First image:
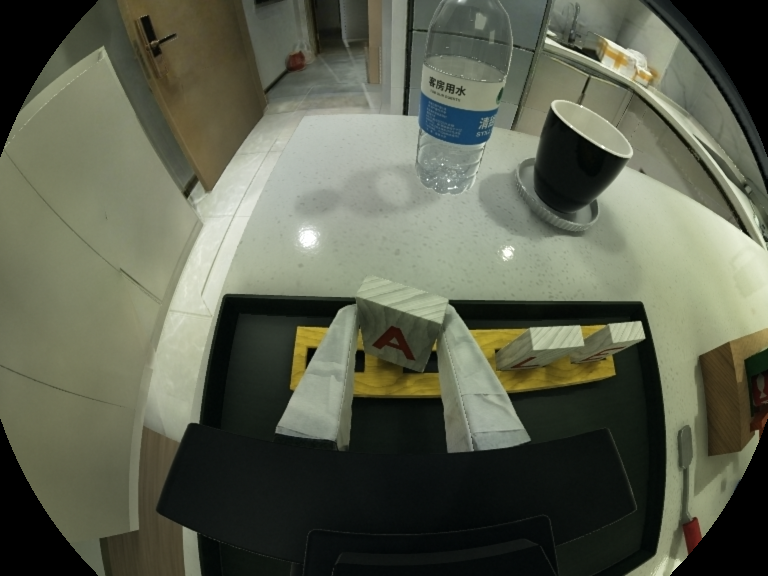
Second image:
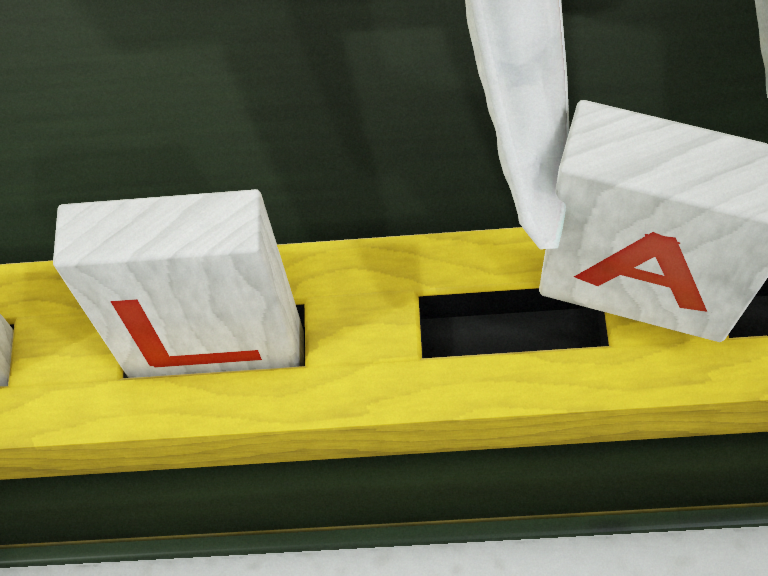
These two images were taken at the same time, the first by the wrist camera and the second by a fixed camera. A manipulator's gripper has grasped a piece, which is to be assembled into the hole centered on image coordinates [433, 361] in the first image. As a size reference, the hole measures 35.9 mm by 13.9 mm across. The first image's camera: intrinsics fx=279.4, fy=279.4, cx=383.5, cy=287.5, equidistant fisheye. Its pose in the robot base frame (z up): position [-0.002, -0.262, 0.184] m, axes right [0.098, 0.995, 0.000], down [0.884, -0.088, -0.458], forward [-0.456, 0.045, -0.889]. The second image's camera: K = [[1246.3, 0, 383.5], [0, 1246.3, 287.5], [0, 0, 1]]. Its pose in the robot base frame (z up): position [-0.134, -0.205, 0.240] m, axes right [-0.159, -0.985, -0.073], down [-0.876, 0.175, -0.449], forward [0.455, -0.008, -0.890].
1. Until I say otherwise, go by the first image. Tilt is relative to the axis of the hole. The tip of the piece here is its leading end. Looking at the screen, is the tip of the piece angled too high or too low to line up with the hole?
Too low
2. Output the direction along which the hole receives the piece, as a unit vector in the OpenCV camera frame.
[0.00, 0.46, 0.89]
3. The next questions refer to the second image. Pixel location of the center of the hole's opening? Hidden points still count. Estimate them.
(512, 318)
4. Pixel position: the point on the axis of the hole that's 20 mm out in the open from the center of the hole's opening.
(514, 270)
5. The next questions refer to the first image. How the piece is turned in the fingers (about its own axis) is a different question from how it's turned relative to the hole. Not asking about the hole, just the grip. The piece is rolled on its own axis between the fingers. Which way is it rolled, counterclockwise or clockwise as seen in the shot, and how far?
Clockwise, 19.2°
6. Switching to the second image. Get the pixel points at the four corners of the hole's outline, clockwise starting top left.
(416, 291), (602, 278), (611, 346), (420, 358)
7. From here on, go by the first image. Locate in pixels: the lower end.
(396, 353)
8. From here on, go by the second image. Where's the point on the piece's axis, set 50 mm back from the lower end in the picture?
(681, 179)
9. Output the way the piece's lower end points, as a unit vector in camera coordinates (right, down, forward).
[0.07, 0.32, 0.95]
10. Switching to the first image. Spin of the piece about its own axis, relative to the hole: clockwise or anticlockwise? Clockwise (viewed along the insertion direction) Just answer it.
Clockwise
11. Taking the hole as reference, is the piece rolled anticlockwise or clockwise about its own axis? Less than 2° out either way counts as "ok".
Clockwise
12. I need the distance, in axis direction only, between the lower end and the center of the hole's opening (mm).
12.4 mm
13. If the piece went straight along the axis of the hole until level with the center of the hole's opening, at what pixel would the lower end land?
(395, 358)
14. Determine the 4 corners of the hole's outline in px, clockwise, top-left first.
(402, 350), (461, 349), (463, 372), (402, 373)
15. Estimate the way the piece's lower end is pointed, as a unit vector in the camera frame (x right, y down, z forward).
[0.00, 0.58, 0.81]
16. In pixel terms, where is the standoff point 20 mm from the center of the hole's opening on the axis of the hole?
(439, 353)
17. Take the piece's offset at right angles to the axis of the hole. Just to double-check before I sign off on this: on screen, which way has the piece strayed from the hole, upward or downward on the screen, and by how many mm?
Upward, 2.2 mm
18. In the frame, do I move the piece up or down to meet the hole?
down
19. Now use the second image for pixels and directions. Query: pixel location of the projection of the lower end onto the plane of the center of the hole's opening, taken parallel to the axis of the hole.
(629, 318)
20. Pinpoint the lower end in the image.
(636, 289)
